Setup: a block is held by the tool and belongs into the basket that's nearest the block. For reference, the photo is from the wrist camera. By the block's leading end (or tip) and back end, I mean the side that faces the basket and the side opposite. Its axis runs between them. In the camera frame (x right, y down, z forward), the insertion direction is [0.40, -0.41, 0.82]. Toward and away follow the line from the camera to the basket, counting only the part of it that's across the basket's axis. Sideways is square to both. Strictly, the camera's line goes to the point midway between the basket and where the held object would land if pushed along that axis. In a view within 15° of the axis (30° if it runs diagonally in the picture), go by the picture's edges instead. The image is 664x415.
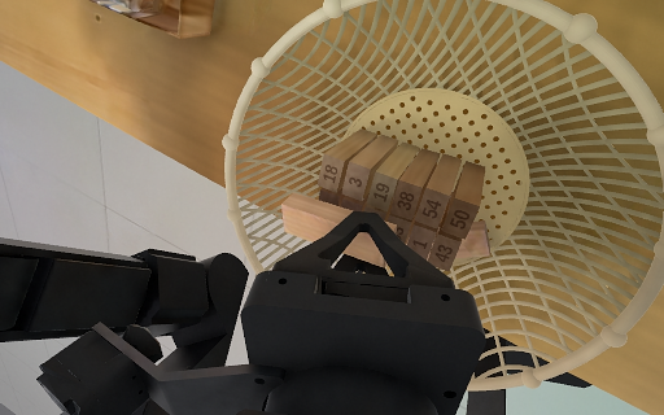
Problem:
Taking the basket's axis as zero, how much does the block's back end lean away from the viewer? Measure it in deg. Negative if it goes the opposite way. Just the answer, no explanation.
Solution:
10
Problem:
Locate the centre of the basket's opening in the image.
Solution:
(398, 230)
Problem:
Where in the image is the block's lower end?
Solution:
(342, 222)
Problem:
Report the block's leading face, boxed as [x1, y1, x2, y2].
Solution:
[293, 192, 397, 253]
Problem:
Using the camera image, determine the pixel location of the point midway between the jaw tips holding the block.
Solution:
(363, 231)
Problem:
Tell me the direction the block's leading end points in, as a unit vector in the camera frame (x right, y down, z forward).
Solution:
[0.47, -0.52, 0.71]
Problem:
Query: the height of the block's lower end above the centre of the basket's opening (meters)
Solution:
0.0063
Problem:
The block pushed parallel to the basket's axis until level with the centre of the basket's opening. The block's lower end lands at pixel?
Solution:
(346, 217)
